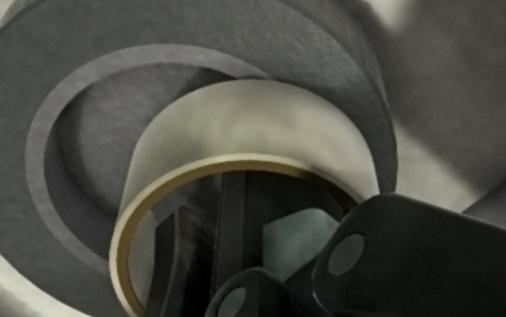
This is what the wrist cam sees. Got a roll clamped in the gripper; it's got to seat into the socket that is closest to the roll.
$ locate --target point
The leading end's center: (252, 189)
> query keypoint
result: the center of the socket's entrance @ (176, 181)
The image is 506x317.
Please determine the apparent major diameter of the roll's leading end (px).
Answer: 246
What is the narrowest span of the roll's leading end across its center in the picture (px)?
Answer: 202
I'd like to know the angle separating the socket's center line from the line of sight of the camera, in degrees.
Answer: 36
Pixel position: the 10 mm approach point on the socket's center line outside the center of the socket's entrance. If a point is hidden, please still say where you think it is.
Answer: (171, 214)
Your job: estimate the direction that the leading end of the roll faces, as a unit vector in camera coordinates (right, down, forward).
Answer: [0.01, -0.58, 0.81]
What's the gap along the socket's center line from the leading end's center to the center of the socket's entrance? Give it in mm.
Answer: 2.1 mm
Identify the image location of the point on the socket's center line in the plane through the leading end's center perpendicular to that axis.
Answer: (175, 188)
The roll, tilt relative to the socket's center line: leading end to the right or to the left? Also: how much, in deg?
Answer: 0°
